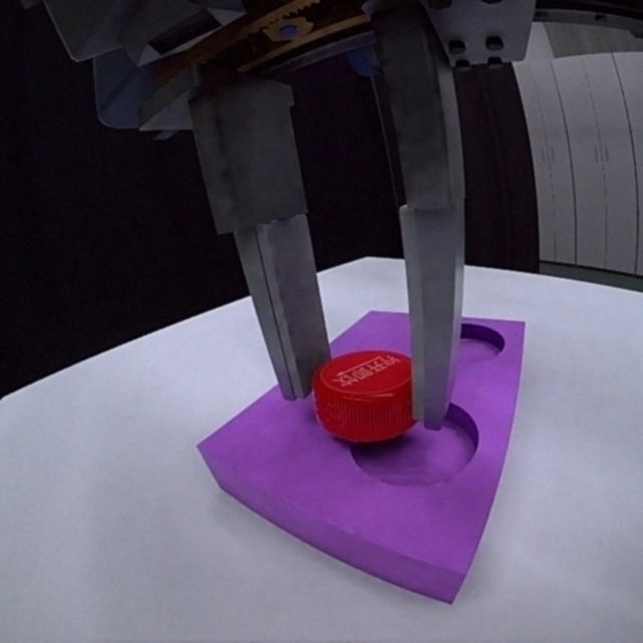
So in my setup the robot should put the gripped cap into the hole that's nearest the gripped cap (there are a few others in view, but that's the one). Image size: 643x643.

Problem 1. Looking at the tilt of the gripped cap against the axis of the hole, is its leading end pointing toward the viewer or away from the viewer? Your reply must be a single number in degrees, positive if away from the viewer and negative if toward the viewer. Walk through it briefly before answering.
If it were straight, the gripped cap would be seen about 52° from end-on
It's seen about 56° from end-on
Its rear end leans 56 - 52 = 4° away from the viewer, so its leading end points toward the viewer
=> -4
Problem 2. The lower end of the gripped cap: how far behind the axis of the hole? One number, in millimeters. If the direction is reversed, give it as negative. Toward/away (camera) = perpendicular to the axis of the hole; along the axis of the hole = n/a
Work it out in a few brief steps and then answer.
Leading end at (369, 409), hole at (414, 435)
Gap along the axis ≈ 5.1 mm
Pushed straight in, it lands at (371, 423)
Its miss has a component of 16.2 px away from the viewer
Scale that way ≈ 2.36 px/mm
Offset = 16.2 / 2.36 = 6.9 mm
=> 6.9
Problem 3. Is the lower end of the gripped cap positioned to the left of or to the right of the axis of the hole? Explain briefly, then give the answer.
Leading end at (369, 409), hole at (414, 435)
Gap along the axis ≈ 5.1 mm
Pushed straight in, it lands at (371, 423)
Its miss has a component of 41.8 px to the left
Scale that way ≈ 3.58 px/mm
Offset = 41.8 / 3.58 = 11.7 mm
=> left
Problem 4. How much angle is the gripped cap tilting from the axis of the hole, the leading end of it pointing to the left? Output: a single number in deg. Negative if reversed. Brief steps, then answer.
Leading end at (369, 409)
10 mm back along its center line: (367, 378)
If it were straight, that would be at (365, 380)
The difference has a component of 2.1 px to the right
At about 3.77 px/mm, that's 2.1 / 3.77 = 0.6 mm
Its rear end leans asin(0.6 / 10) = 3° that way, so its leading end points to the left
=> 3
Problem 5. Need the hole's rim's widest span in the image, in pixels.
130 px
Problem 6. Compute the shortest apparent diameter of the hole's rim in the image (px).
89 px
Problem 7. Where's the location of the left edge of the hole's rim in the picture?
(349, 440)
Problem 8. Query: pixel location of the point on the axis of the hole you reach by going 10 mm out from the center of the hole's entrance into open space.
(413, 406)
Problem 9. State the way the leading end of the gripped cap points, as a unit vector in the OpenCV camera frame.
[0.12, 0.95, 0.29]
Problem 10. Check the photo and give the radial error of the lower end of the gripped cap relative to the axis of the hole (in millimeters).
13.5 mm
